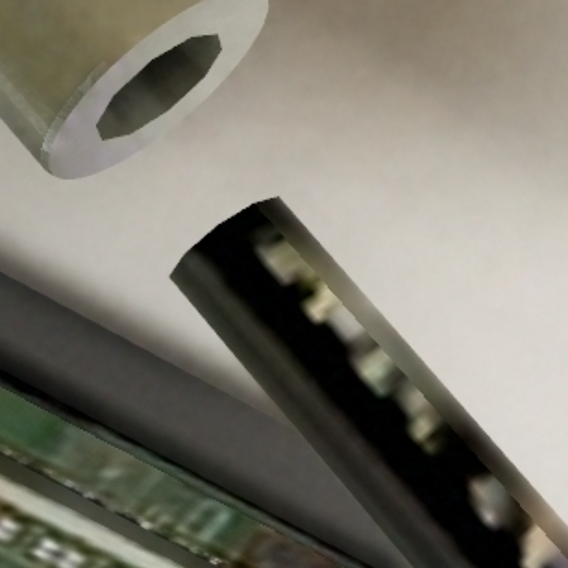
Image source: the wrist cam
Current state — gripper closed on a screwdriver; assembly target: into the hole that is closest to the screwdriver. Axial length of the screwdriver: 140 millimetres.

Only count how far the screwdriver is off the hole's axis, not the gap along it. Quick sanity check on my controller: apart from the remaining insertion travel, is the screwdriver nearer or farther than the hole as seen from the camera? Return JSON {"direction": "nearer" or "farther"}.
{"direction": "farther"}
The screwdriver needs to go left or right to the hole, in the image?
Right
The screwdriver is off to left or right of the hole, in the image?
Left
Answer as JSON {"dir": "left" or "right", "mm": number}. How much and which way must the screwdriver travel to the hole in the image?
{"dir": "right", "mm": 4}
